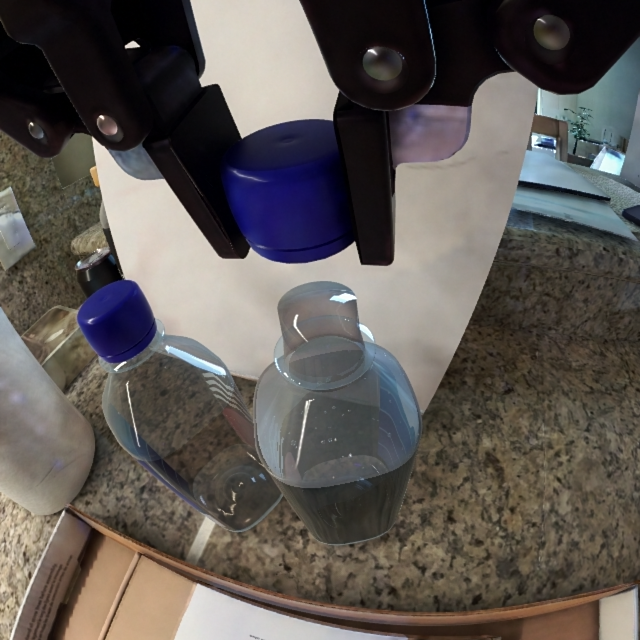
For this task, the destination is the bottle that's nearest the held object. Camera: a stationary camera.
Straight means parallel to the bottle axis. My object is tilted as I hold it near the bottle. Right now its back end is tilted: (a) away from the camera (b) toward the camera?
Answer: b

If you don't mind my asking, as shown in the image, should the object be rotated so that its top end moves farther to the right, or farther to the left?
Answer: Its top end should move 2° farther to the right.

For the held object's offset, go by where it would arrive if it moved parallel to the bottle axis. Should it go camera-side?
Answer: No.

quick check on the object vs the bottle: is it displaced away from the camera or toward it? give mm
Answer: toward the camera, 2.7 mm
